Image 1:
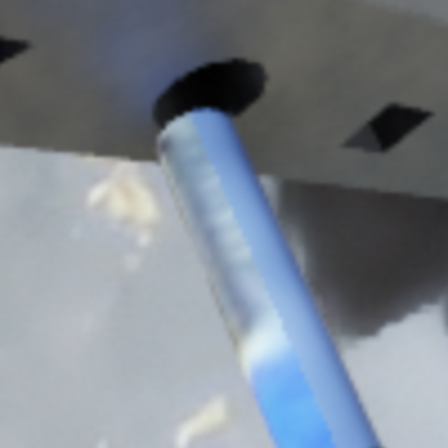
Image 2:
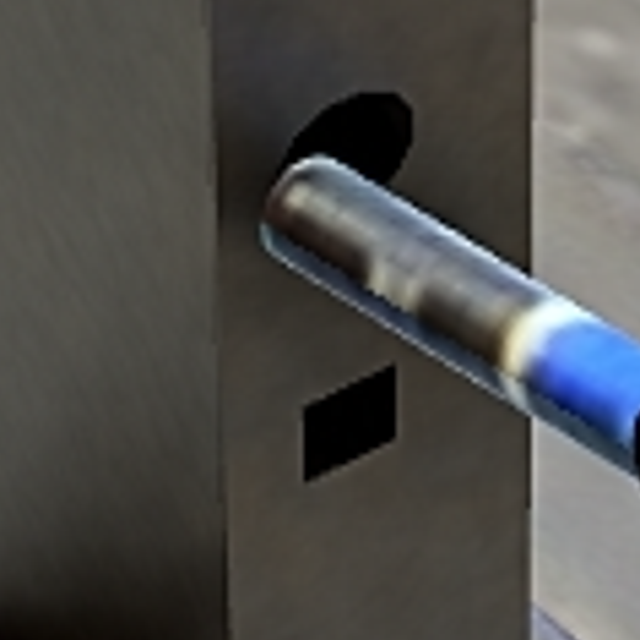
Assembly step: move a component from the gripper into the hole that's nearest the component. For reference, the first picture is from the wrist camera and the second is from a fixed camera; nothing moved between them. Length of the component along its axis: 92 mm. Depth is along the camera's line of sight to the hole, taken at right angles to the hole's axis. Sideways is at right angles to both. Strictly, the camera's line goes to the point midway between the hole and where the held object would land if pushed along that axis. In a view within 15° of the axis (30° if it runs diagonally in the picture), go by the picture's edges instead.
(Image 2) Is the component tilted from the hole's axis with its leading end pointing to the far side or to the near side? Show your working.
If it were straight, the component would be seen about 54° from end-on
It's seen about 49° from end-on
Its back end leans 54 - 49 = 5° to the near side, so its leading end points to the far side
Final answer: Far side

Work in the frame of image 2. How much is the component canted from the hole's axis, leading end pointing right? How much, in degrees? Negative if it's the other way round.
-13
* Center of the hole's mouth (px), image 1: [210, 97]
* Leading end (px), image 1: [195, 140]
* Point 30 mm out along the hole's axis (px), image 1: [327, 366]
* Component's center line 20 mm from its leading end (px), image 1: [260, 290]
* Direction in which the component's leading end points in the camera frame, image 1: [-0.34, -0.75, 0.56]
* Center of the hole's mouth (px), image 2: [345, 157]
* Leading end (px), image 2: [304, 207]
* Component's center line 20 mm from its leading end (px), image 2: [484, 318]
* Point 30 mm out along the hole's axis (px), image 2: [573, 408]
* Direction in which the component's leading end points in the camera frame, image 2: [-0.64, -0.38, 0.67]
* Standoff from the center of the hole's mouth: 1.7 mm
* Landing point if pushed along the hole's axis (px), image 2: [292, 193]
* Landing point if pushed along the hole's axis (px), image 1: [189, 126]

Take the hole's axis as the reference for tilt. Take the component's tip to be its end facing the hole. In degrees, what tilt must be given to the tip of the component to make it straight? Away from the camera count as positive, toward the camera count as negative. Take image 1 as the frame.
-14°

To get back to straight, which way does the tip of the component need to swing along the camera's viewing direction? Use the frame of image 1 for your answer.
Toward the camera

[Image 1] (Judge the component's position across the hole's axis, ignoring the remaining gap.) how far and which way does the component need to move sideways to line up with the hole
3.0 mm right

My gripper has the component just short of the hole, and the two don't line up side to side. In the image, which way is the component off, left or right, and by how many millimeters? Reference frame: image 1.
Left, 3.0 mm
